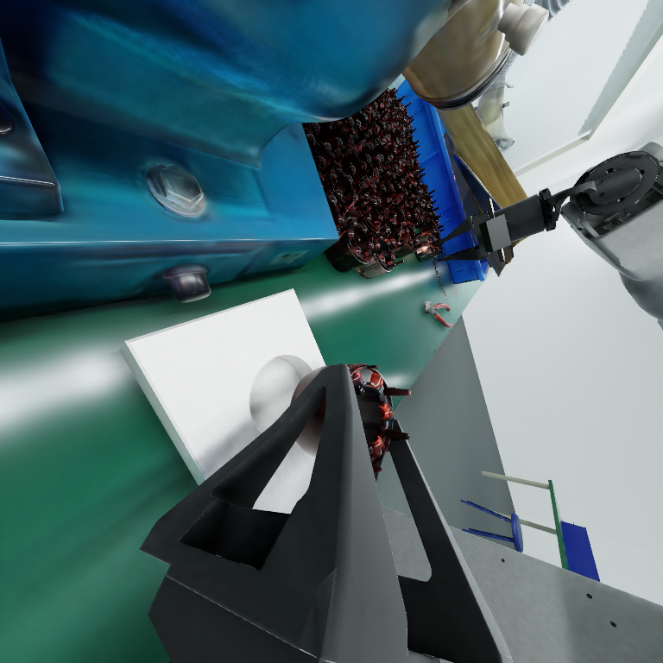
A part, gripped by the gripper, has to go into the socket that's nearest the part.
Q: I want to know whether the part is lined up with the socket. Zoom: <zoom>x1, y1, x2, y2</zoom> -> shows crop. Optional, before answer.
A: <zoom>190, 280, 460, 550</zoom>
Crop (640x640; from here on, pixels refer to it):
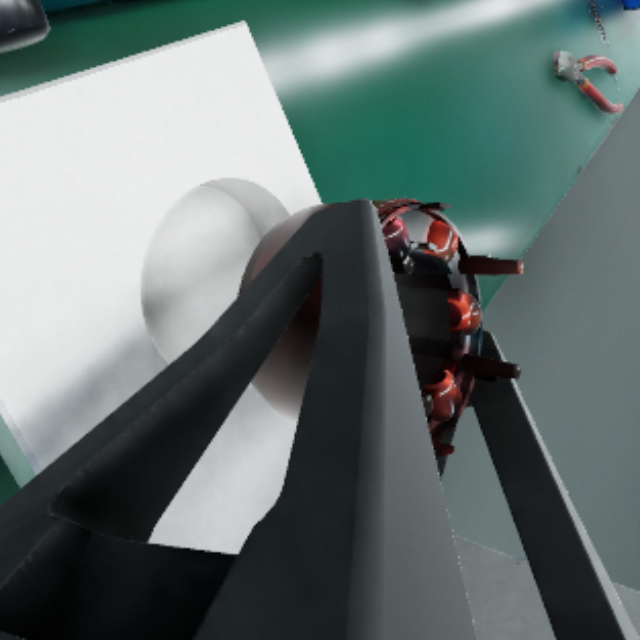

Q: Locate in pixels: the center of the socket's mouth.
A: (233, 275)

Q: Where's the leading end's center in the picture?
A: (313, 306)

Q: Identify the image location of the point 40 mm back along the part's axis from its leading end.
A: (456, 322)

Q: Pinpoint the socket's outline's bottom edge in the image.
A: (221, 383)

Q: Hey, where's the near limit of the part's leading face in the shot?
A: (236, 304)

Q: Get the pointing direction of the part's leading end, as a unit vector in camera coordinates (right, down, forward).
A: [-0.72, 0.16, 0.67]

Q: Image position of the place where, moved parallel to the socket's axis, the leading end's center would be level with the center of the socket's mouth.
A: (266, 302)

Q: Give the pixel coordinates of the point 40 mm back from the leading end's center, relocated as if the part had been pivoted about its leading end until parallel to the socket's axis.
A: (457, 318)

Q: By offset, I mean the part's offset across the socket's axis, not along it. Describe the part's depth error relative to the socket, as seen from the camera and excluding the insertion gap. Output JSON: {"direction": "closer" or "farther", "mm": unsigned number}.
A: {"direction": "farther", "mm": 11.6}

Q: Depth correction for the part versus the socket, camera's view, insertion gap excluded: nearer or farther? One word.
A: nearer

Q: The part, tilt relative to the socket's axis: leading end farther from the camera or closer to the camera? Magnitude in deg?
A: 0 degrees

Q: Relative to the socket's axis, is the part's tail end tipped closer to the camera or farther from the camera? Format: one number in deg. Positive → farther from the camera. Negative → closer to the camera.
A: 0
